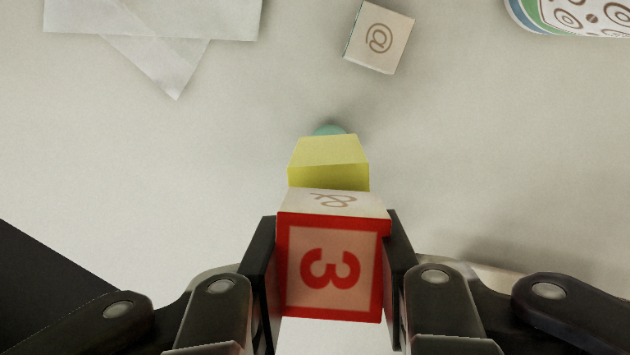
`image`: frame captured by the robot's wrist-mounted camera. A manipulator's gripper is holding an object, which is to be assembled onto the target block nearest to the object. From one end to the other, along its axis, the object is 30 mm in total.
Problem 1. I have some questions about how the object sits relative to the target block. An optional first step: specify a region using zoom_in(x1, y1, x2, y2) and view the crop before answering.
zoom_in(200, 130, 410, 340)
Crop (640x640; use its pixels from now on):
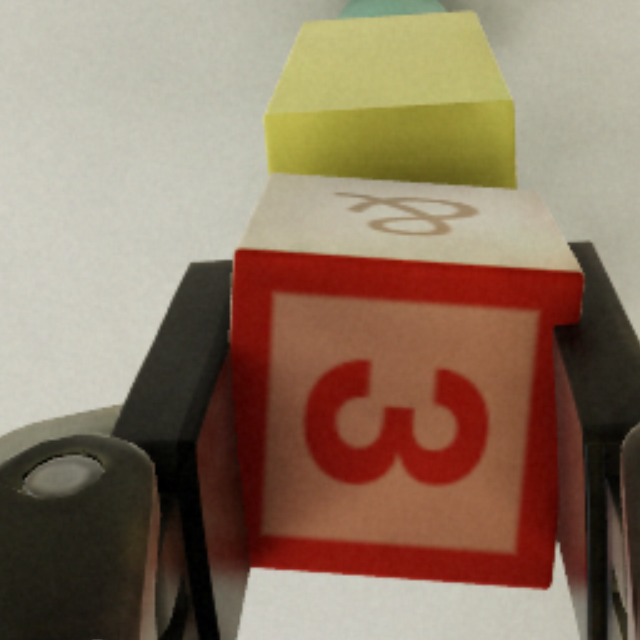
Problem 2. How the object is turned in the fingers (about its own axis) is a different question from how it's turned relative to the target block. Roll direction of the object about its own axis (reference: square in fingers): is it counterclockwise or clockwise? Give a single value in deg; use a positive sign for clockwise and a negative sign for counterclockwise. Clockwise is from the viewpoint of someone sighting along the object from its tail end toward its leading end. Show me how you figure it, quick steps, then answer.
Across its leading end, its midline runs from x=262, y=300 to x=528, y=319
Square in the fingers, that would run from x=262, y=317 to x=528, y=302
So it's rolled about 8° clockwise
Answer: 8
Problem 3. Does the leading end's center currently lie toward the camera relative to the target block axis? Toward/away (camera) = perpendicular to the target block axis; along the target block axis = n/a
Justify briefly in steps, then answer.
Leading end at x=394, y=309, target block at x=395, y=226
Gap along the axis ≈ 6.1 mm
Pushed straight on, it lands at x=394, y=288
Its miss has a component of 62.2 px away from the camera
Scale that way ≈ 7.97 px/mm
Offset = 62.2 / 7.97 = 7.8 mm
Answer: no
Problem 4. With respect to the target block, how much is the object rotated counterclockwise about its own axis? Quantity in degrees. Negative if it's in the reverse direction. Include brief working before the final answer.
Across its leading end, its midline runs from x=262, y=300 to x=528, y=319
Matched to the target block, that would run from x=262, y=317 to x=528, y=302
So it's rolled about 7° clockwise
Answer: -7
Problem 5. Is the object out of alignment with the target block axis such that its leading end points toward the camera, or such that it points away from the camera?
away
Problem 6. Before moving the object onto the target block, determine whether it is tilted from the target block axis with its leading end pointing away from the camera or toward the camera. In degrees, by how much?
away, 5°
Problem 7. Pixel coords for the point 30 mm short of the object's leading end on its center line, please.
x=396, y=425
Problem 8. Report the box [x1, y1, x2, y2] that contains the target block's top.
[260, 97, 523, 345]
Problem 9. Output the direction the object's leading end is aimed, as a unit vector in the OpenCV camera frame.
[0.03, -0.19, 0.98]
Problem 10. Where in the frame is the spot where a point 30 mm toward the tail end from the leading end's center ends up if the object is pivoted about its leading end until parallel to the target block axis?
x=396, y=452
